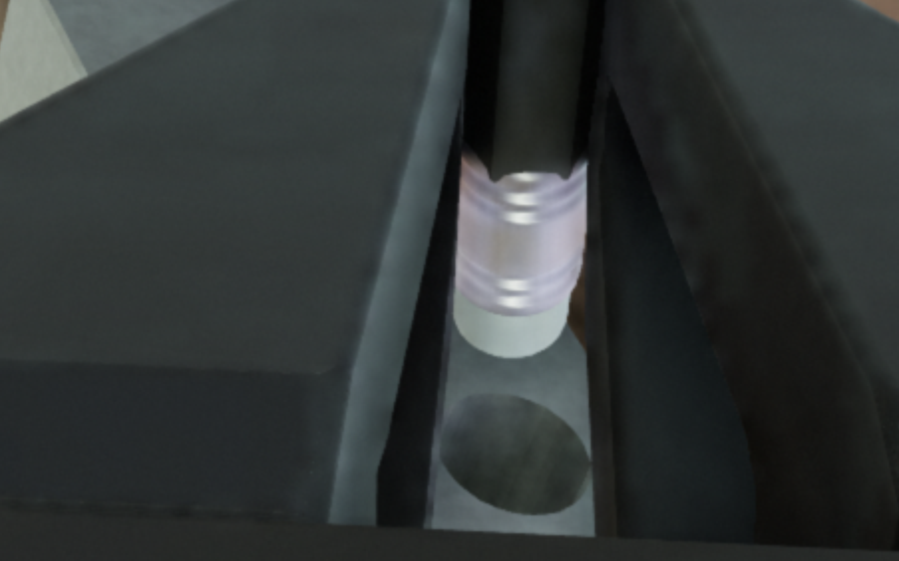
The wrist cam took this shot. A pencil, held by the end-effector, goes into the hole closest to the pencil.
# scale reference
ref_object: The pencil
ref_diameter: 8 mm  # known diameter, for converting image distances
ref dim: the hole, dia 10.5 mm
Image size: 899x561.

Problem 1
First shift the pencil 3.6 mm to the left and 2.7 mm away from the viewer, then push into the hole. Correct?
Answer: Not yet. That move goes the wrong way. Tilt the pencil's rear end 10° to the right and 15° away from the viewer, pivoting on its leading end. Shift the pencil 3.6 mm to the right and 2.7 mm away from the viewer. Then push it straight in.
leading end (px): [509, 317]
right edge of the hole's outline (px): [589, 485]
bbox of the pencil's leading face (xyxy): [451, 271, 566, 364]
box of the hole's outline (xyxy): [435, 393, 591, 514]
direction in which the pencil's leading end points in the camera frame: [0.00, 0.59, 0.81]
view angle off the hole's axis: 46°
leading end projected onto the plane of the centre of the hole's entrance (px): [450, 456]
